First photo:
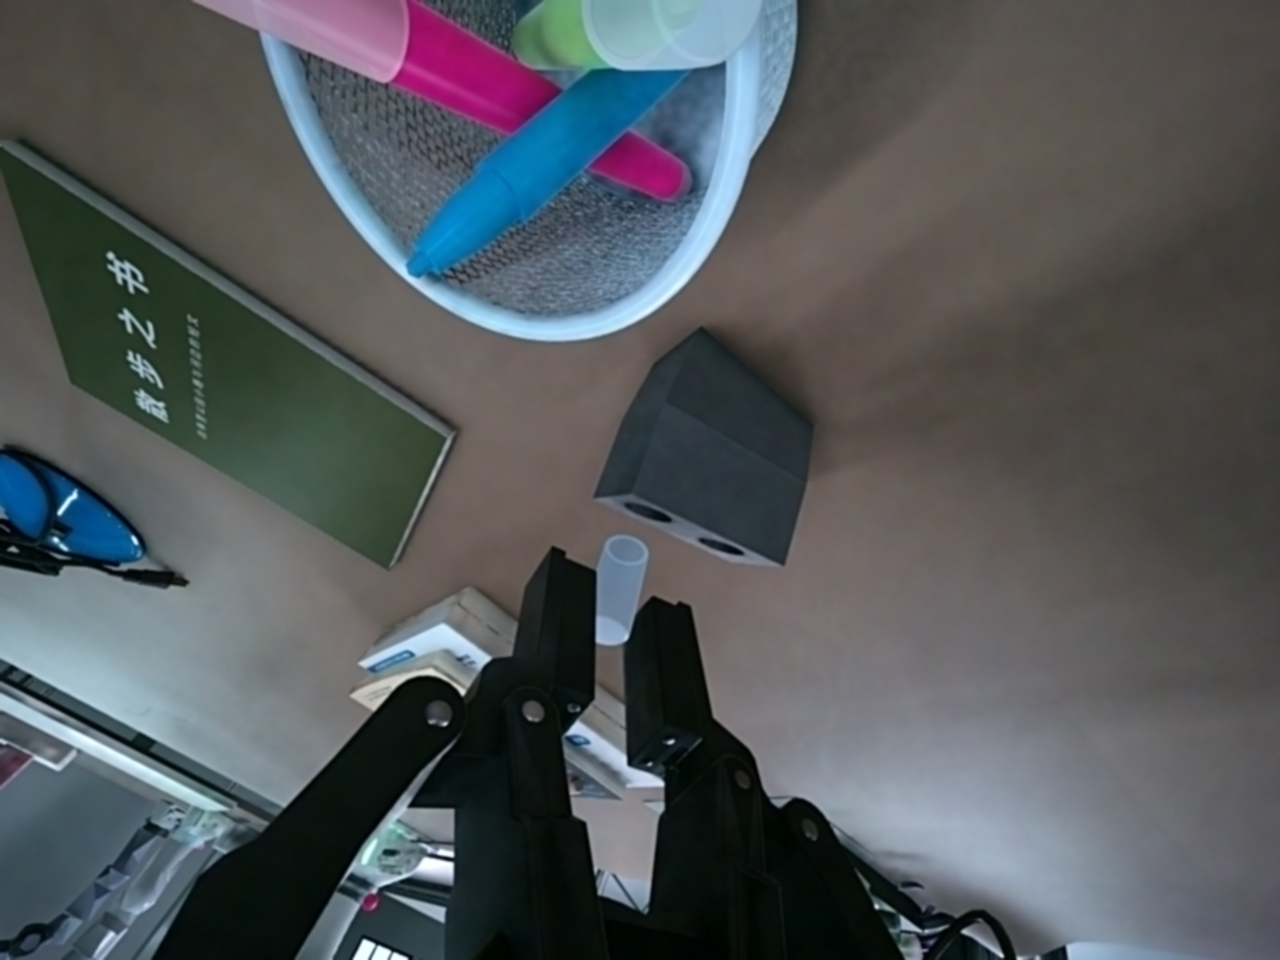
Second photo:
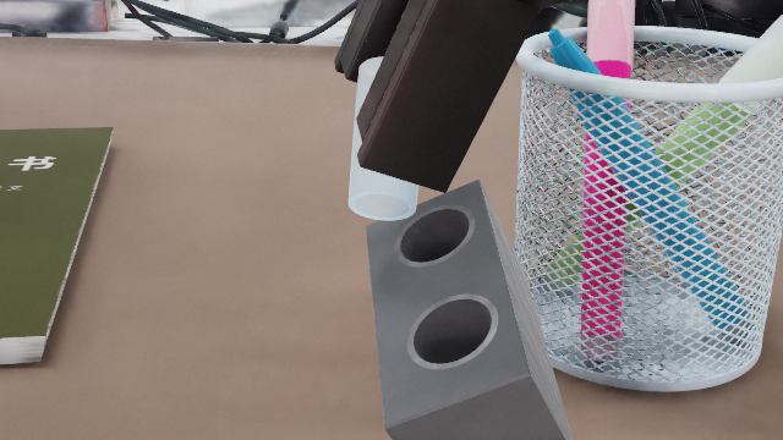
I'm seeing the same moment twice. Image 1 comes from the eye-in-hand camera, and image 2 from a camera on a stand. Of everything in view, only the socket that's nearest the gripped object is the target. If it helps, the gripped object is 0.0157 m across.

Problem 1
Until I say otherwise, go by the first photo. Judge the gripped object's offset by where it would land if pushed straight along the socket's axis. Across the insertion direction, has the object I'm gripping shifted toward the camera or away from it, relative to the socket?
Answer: It has shifted away from the camera.
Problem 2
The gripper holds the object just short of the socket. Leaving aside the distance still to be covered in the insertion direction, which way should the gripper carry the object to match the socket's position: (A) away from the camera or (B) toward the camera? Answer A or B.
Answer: B
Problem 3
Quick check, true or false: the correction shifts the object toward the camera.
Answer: True
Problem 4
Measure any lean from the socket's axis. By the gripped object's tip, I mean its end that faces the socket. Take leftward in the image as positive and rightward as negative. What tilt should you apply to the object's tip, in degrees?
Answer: -3°
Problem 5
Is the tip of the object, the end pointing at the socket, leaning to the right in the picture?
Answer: No
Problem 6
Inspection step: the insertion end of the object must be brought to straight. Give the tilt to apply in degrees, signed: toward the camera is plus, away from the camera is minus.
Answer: 32°
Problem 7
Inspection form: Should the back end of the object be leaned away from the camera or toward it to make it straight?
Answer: The back end should be leaned 32° away from the camera.
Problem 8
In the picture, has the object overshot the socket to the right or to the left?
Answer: It has overshot to the left.
